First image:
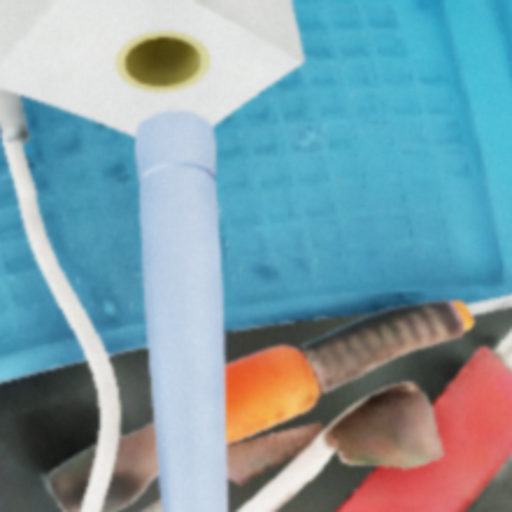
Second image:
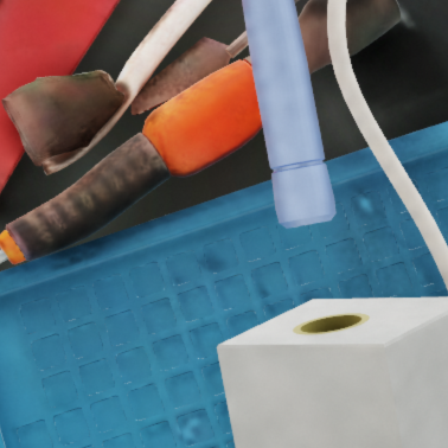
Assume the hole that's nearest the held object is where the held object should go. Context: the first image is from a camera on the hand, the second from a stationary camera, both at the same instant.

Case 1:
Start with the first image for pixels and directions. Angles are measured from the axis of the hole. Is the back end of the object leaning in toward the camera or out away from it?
away
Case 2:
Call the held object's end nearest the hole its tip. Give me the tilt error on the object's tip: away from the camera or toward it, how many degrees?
Toward the camera, 11°
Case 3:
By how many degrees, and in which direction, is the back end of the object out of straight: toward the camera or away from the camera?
11°, away from the camera
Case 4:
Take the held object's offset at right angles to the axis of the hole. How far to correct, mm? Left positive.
1.0 mm
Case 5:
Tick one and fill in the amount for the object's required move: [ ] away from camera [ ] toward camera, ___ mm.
Away from camera, 3.2 mm
